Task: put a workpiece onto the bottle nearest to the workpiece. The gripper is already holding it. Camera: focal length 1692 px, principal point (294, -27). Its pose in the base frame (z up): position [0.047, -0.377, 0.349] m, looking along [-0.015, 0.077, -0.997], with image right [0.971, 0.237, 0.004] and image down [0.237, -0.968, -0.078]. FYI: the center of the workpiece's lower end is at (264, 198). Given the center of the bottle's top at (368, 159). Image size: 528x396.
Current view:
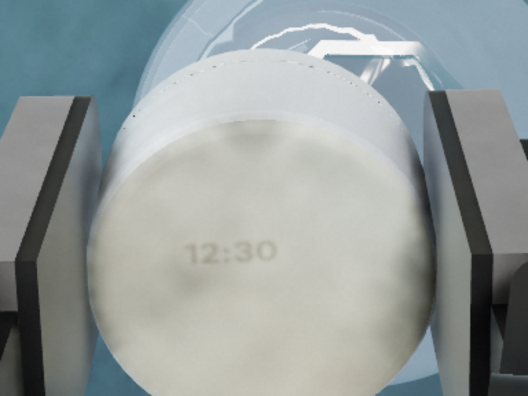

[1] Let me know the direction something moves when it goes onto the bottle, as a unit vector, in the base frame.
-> [0.00, 0.00, -1.00]

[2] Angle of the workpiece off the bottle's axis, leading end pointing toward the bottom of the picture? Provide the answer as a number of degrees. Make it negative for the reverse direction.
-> -22

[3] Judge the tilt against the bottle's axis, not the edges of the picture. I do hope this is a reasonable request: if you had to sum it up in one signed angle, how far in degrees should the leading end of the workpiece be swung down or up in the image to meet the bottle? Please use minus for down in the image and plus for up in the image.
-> -22°

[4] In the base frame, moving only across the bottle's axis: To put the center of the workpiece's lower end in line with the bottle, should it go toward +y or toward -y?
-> +y
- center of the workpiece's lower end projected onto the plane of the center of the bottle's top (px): (265, 193)
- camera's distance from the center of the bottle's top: 17.6 cm

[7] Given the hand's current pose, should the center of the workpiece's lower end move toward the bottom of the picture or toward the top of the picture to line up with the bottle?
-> up
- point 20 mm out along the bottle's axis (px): (379, 166)
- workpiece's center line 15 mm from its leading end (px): (261, 270)

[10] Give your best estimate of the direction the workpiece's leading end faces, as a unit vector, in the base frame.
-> [-0.09, 0.36, -0.93]
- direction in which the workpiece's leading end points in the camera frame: [0.00, -0.30, 0.95]
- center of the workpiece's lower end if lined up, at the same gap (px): (373, 162)

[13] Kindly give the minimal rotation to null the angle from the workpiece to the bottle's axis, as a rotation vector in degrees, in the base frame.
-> [-21, -5, 0]
